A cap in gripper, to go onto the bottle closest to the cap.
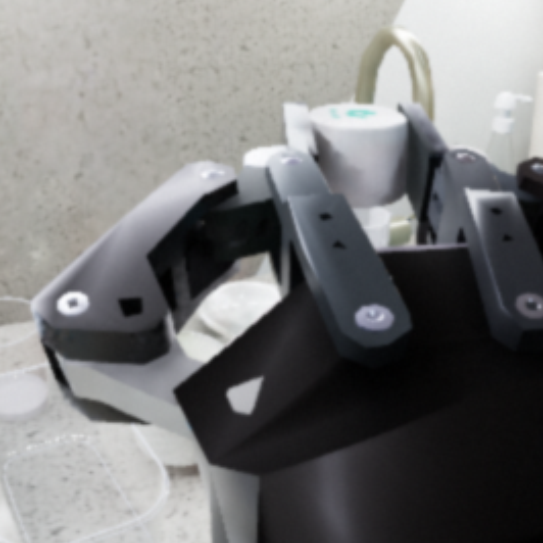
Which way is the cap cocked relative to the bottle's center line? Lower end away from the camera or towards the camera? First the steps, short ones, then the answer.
If it were straight, the cap would be seen about 72° from end-on
It's seen about 68° from end-on
Its tail end leans 72 - 68 = 4° towards the camera, so its lower end points away from the camera
Final answer: Away

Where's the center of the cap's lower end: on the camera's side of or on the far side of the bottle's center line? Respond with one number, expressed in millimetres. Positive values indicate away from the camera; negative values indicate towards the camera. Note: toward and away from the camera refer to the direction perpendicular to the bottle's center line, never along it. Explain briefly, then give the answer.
Lower end at (353, 187), bottle at (352, 214)
Gap along the axis ≈ 12.7 mm
Pushed straight on, it lands at (351, 225)
Its miss has a component of 10.8 px towards the camera
Scale that way ≈ 1.14 px/mm
Offset = 10.8 / 1.14 = 9.5 mm
Final answer: -9.5

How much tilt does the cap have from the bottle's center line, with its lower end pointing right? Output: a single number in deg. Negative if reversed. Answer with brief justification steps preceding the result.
Lower end at (353, 187)
20 mm back along its center line: (357, 125)
If it were straight, that would be at (357, 124)
The difference has a component of 0.0 px right
At about 3.32 px/mm, that's 0.0 / 3.32 = 0.0 mm
Its tail end leans asin(0.0 / 20) = 0° that way
Final answer: 0
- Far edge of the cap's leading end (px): (355, 168)
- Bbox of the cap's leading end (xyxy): [301, 168, 405, 209]
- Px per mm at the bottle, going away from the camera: 1.1
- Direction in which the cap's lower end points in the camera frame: [-0.01, 0.96, 0.29]
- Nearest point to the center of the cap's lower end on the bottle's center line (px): (354, 178)
